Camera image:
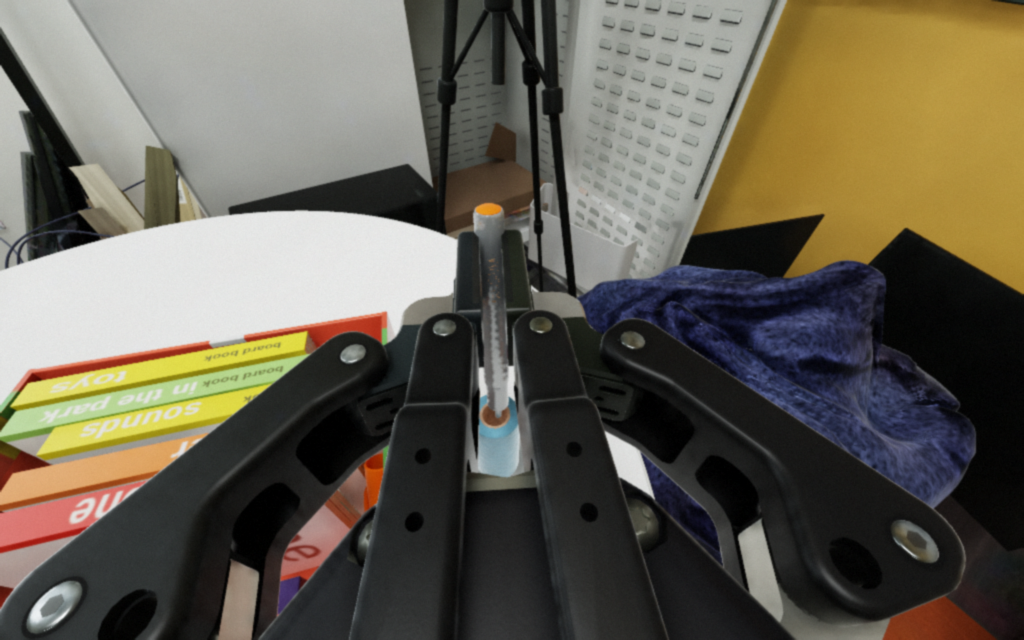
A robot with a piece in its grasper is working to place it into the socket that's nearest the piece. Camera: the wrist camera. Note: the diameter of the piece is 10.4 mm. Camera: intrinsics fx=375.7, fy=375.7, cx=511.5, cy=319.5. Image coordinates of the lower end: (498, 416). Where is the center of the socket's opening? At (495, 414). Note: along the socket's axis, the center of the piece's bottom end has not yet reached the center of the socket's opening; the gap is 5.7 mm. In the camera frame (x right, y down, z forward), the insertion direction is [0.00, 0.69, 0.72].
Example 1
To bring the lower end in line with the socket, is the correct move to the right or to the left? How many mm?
left, 1.5 mm
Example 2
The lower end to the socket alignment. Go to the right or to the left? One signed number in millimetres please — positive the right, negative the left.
-1.5
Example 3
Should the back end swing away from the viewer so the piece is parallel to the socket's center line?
no
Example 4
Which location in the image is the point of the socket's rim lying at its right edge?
(507, 413)
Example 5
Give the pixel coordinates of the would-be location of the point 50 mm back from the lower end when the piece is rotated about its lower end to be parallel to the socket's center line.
(495, 346)
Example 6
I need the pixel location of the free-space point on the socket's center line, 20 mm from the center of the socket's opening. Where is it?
(493, 391)
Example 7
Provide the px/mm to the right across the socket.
2.1
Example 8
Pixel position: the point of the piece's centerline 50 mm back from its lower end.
(494, 337)
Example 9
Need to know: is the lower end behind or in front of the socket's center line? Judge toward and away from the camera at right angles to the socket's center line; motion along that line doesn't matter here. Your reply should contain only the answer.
in front
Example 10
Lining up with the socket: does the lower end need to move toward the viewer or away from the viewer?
away
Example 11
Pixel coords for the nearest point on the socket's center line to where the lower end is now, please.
(494, 408)
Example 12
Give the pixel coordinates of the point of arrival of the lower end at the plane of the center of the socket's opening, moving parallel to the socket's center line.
(498, 422)
